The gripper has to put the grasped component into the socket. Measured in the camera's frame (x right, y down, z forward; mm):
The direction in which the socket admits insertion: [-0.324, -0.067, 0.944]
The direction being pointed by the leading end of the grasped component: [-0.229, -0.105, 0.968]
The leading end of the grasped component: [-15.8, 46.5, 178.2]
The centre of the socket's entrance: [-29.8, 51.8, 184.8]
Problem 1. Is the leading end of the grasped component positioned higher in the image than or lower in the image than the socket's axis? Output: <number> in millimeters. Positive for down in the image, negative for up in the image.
-5.8
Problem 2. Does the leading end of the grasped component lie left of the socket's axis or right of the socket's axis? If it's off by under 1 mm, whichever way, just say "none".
right
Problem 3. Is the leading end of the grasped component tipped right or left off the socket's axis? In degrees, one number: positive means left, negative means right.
-6
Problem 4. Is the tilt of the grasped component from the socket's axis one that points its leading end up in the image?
yes
